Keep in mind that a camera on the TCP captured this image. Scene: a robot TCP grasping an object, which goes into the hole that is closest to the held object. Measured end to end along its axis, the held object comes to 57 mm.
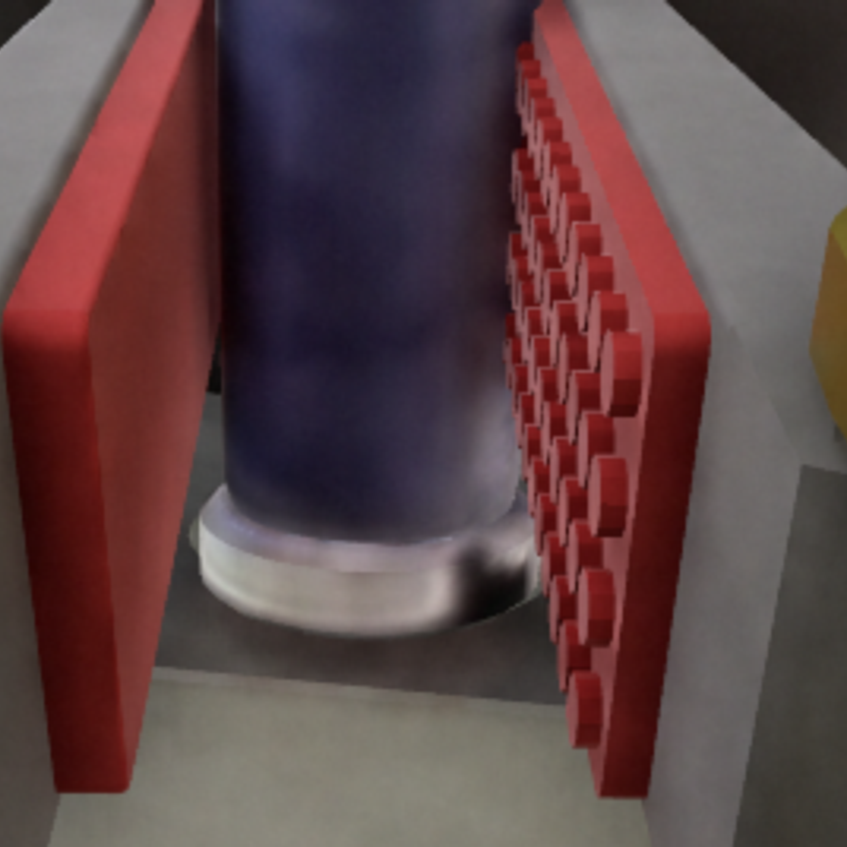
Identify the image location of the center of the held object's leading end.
(369, 579)
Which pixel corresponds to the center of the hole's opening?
(368, 550)
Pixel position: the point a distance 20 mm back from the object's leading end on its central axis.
(375, 292)
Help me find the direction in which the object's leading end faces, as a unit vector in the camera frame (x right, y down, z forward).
[-0.01, 0.90, 0.43]
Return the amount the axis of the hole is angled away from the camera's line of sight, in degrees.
70
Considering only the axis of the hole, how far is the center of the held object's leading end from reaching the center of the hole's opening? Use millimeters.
2 mm
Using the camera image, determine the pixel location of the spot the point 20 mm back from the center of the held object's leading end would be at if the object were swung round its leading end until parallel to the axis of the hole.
(410, 291)
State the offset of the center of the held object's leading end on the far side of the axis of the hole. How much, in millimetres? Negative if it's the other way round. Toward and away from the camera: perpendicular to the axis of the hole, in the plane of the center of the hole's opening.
-12
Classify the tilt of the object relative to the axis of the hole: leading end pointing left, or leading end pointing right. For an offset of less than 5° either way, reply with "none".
Right
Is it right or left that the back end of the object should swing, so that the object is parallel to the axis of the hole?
Right
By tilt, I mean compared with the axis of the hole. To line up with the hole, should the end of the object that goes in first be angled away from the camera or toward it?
toward
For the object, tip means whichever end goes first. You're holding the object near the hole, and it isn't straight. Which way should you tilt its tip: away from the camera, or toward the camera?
toward
